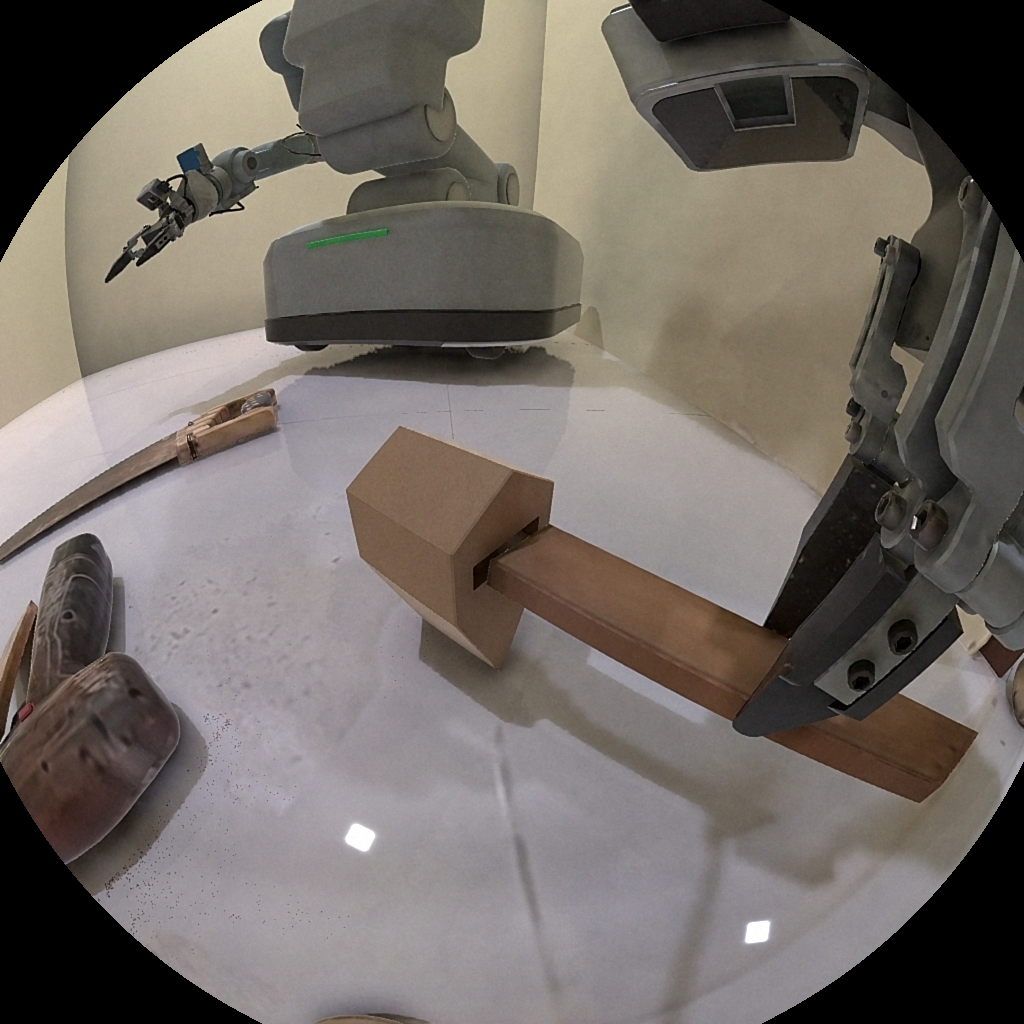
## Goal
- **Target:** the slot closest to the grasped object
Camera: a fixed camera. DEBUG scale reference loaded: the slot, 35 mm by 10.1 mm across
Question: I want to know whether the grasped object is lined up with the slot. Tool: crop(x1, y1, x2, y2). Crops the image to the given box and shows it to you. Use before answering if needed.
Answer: crop(420, 310, 850, 740)
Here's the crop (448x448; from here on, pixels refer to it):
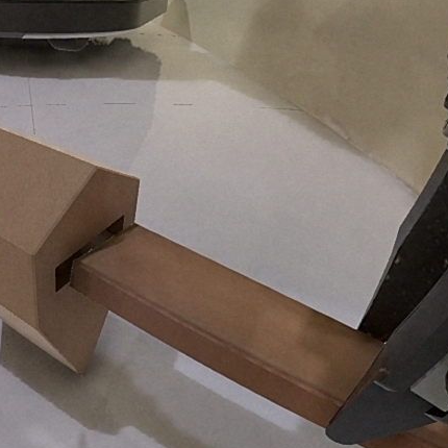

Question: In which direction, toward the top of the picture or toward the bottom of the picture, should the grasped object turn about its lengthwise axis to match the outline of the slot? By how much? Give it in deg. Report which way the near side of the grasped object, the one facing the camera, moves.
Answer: Down, 9°

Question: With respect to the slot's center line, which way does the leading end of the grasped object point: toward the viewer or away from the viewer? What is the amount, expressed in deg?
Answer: Away, 1°

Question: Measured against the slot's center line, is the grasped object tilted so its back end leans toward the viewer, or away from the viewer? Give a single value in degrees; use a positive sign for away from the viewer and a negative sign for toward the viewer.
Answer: -1

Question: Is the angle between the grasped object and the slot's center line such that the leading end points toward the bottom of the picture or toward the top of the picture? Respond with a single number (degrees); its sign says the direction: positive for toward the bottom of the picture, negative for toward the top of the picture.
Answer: -1

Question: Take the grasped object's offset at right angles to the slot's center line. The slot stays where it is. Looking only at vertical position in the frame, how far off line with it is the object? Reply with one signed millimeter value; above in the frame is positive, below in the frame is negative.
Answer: +1.6 mm

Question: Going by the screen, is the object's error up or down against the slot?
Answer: The error is up on the screen.

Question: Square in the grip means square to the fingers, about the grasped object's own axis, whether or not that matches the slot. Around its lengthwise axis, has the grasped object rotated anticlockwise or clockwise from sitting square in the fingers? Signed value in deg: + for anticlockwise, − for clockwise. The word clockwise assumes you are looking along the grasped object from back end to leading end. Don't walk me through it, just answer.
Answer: -9

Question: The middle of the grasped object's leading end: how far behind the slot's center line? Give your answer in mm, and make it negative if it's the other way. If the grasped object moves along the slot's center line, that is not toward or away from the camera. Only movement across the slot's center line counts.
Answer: 0.4

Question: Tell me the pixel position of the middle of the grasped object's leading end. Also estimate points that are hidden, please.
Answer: [102, 250]

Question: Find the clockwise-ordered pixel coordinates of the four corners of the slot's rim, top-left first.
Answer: [55, 268], [124, 213], [121, 237], [55, 293]

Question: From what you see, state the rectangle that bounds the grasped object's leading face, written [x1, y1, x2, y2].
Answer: [65, 221, 133, 284]

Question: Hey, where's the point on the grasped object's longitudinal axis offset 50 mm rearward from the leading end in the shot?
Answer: [249, 327]

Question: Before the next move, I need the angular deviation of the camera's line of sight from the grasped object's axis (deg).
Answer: 64°

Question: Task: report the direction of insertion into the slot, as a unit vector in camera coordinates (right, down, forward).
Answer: [-0.80, -0.37, 0.47]

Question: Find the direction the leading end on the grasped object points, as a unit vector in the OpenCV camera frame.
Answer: [-0.79, -0.38, 0.49]

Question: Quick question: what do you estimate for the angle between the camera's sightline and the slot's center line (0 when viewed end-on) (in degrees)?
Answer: 64°

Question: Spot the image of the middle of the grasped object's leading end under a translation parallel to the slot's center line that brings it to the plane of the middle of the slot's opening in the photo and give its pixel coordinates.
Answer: [95, 247]

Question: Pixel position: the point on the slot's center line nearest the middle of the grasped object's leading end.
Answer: [99, 255]

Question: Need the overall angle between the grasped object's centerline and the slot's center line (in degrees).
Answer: 1°
